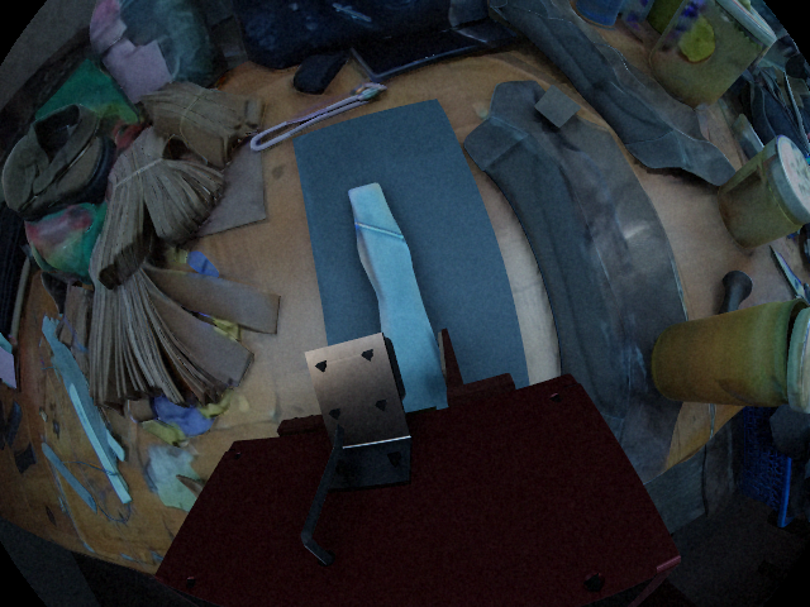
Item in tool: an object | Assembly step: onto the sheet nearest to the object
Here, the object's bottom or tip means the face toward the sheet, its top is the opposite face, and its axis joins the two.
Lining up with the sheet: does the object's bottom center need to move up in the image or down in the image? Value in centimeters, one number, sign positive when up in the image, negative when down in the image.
0.7
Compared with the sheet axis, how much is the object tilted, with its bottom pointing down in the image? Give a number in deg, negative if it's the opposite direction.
8
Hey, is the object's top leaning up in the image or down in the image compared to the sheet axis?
Up
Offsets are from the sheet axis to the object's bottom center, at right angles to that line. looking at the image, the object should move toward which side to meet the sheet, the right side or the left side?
the right side
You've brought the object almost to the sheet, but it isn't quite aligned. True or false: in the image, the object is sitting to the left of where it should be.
True
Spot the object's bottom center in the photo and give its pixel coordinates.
(404, 335)
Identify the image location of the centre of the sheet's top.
(413, 327)
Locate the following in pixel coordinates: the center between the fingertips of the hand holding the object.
(405, 357)
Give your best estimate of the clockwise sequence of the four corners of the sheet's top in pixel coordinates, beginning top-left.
(292, 132), (448, 96), (551, 546), (369, 578)
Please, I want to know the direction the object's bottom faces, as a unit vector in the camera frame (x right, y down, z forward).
[0.25, 0.29, 0.92]
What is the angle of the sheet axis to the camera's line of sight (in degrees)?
6 degrees
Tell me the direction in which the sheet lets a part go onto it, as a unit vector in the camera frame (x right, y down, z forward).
[0.08, 0.16, 0.98]
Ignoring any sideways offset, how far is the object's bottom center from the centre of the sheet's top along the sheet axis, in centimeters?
Hard to tell from nearly end-on: probably 1.1 to 3.4 cm. A side view would settle it.
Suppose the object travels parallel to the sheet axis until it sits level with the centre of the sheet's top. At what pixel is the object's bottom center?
(407, 337)
